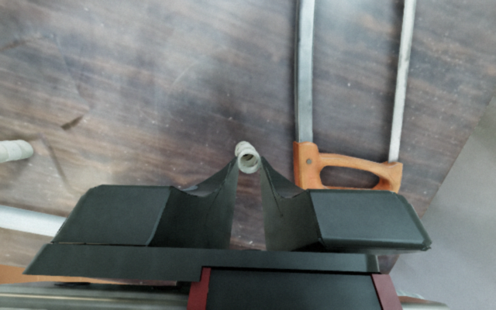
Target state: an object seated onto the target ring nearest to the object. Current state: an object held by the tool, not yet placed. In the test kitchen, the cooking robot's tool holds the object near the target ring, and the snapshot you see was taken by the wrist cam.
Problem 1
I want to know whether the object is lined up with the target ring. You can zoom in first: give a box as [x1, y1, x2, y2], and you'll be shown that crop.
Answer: [200, 100, 300, 200]
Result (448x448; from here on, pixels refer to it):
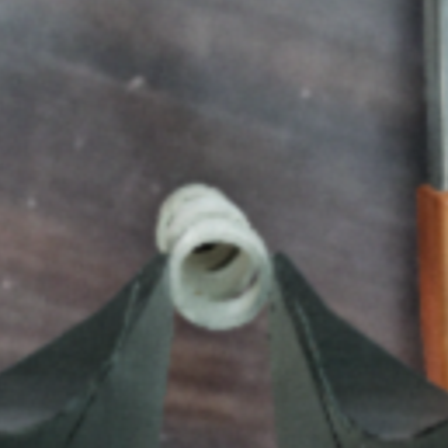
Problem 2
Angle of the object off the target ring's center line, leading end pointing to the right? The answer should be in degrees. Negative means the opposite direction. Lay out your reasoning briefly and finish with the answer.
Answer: Leading end at [220, 265]
10 mm back along its center line: [218, 281]
If it were straight, that would be at [223, 277]
The difference has a component of 4.5 px to the left
At about 4.93 px/mm, that's 4.5 / 4.93 = 0.9 mm
Its rear end leans asin(0.9 / 10) = 5° that way, so its leading end points to the right
Answer: 5
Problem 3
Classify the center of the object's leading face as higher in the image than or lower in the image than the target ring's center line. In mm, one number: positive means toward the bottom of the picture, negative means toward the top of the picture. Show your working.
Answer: Leading end at [220, 265], target ring at [210, 257]
Gap along the axis ≈ 5.0 mm
Pushed straight on, it lands at [218, 259]
Its miss has a component of 1.6 px toward the bottom of the picture
Scale that way ≈ 4.35 px/mm
Offset = 1.6 / 4.35 = 0.4 mm
Answer: 0.4
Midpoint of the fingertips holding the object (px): [218, 245]
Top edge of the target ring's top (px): [210, 210]
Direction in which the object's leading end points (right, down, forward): [0.04, -0.30, 0.95]
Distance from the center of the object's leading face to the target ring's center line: 1.8 mm
